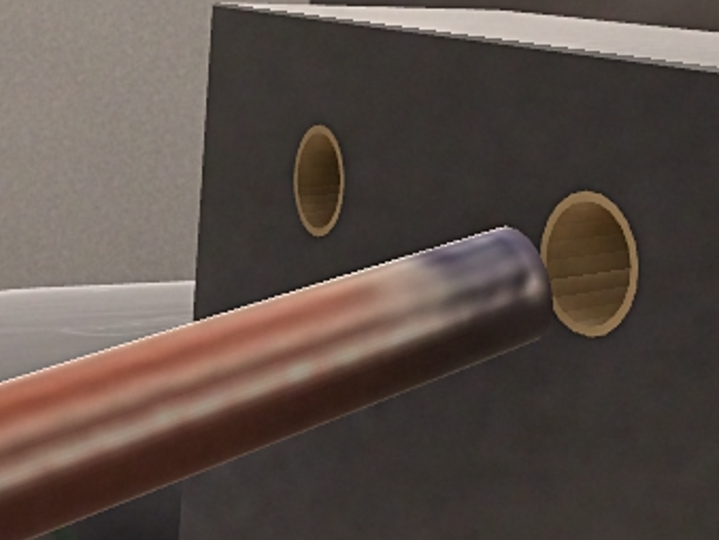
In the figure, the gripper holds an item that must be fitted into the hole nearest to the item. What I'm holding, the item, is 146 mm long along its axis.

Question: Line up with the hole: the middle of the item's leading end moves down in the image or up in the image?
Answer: up

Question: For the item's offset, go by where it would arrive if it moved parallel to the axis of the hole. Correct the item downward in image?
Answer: No

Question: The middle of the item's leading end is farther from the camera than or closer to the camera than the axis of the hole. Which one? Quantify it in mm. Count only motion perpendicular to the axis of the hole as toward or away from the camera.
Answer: closer, 3 mm

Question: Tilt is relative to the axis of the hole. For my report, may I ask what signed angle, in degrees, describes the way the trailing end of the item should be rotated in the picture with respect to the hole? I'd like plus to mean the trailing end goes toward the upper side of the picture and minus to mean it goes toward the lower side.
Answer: +10.4°

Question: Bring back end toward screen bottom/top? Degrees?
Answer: Toward screen top, 10.4°

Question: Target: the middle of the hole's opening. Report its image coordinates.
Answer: (587, 263)

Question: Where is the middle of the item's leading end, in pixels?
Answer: (518, 283)

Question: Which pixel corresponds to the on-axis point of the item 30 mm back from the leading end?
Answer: (35, 453)

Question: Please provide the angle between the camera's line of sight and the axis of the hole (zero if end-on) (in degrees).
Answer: 56.7 degrees

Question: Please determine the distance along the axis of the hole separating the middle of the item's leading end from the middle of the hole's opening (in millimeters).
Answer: 8 mm

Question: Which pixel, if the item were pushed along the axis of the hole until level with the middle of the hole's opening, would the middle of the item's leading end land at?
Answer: (611, 269)

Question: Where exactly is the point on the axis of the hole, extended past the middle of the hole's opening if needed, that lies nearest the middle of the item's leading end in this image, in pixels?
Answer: (494, 276)
